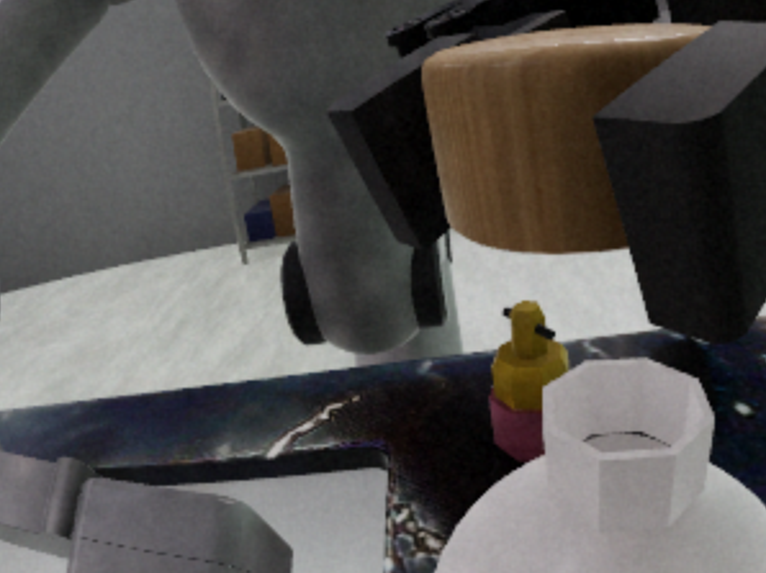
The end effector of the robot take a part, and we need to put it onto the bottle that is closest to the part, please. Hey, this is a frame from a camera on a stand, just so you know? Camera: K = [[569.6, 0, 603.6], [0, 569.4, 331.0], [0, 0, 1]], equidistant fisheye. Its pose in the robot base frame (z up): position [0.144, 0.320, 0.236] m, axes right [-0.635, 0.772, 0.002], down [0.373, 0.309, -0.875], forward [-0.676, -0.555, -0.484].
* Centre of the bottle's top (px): (625, 403)
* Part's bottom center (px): (590, 194)
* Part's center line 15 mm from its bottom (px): (577, 50)
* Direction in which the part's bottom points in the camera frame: [0.07, 0.83, 0.55]
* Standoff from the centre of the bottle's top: 30.5 mm
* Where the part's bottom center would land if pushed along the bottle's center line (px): (592, 427)

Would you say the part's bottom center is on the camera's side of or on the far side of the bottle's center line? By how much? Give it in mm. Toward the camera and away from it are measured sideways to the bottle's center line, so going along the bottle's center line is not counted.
Camera's side, 5.5 mm

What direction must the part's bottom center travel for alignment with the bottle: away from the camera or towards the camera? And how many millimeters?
Away, 5.5 mm

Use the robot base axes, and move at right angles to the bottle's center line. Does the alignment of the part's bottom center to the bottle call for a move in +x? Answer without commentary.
No

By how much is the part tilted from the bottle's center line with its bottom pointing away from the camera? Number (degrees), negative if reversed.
+4.4

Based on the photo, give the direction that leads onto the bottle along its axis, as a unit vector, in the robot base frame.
[0.00, 0.00, -1.00]

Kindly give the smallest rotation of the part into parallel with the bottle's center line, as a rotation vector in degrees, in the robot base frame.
[-1, -6, 0]

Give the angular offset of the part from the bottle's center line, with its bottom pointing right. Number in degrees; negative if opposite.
+4.3

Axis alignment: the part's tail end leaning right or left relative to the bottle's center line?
Left

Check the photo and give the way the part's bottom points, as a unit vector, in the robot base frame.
[-0.11, 0.01, -0.99]

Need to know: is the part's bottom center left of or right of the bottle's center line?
Left

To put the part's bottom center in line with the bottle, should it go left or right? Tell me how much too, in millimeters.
Right, 4.4 mm
